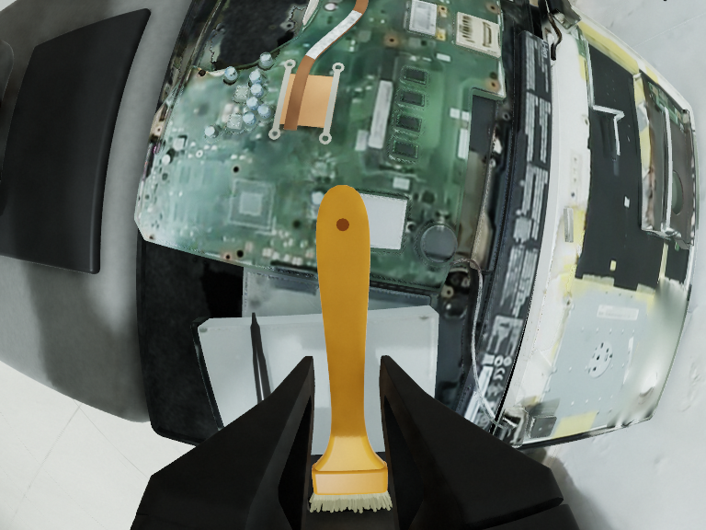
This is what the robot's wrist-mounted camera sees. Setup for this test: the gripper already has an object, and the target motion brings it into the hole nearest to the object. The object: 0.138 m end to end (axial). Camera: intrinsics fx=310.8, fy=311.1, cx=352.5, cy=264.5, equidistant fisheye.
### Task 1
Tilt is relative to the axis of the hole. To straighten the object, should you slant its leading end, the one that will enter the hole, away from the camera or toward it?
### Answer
away

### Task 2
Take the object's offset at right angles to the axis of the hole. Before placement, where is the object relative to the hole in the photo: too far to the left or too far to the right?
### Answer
It's too far to the right.

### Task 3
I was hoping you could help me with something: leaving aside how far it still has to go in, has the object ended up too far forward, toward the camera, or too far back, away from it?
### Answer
forward

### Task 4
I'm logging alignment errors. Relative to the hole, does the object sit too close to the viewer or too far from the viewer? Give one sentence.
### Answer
It sits too close to the viewer.

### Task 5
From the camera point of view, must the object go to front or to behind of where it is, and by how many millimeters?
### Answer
To behind, 6 mm

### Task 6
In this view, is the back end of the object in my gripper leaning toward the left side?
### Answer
No
